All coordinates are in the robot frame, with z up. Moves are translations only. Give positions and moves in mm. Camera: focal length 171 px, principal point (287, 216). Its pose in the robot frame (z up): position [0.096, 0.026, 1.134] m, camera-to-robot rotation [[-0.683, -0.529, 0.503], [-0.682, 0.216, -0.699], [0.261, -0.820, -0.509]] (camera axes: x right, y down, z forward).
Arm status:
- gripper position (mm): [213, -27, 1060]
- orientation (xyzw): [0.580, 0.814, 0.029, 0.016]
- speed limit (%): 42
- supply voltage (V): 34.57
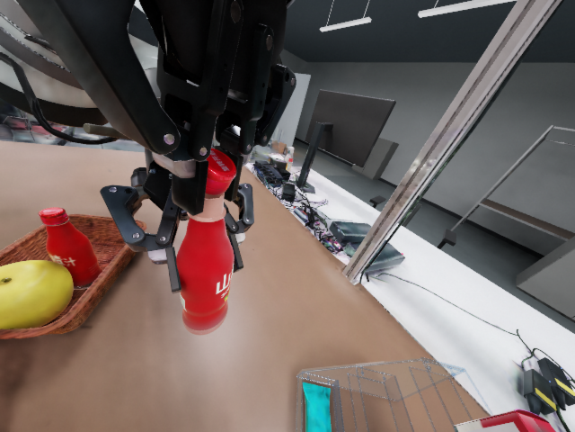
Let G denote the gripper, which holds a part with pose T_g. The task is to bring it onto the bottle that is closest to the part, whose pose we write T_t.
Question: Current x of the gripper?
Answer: 213 mm
